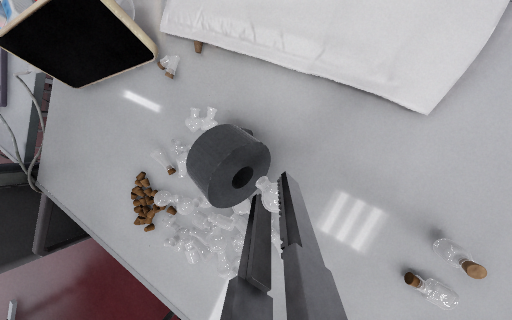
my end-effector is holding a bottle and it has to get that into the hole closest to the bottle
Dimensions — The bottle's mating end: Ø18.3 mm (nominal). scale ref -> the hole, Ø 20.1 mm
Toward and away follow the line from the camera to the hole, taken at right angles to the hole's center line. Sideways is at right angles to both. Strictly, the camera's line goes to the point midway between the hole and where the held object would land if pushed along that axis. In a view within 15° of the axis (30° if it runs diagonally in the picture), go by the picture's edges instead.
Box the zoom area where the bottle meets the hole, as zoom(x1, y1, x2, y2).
zoom(200, 130, 300, 230)
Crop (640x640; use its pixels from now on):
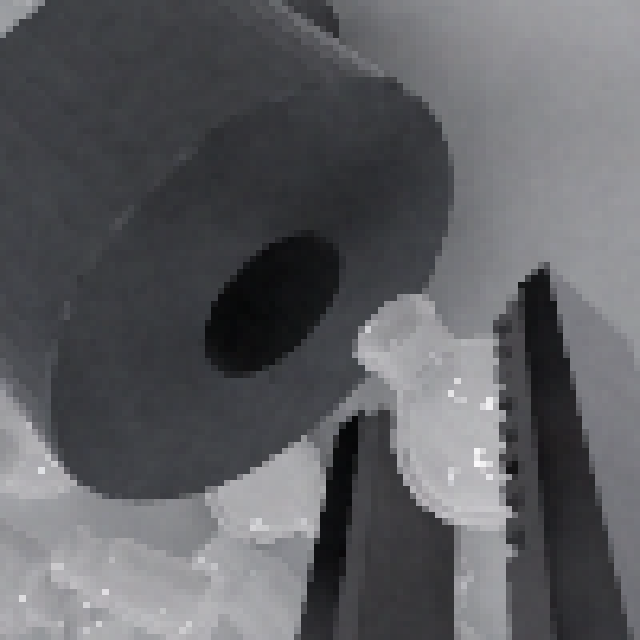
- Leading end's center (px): (390, 327)
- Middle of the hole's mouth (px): (275, 305)
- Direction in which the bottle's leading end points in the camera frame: [-0.57, -0.57, 0.59]
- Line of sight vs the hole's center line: 56 degrees
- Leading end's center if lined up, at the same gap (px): (359, 382)
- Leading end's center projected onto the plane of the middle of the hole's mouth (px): (303, 252)

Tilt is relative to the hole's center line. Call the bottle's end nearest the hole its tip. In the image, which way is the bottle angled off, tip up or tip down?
Tip up

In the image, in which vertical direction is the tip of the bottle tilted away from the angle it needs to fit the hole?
Up
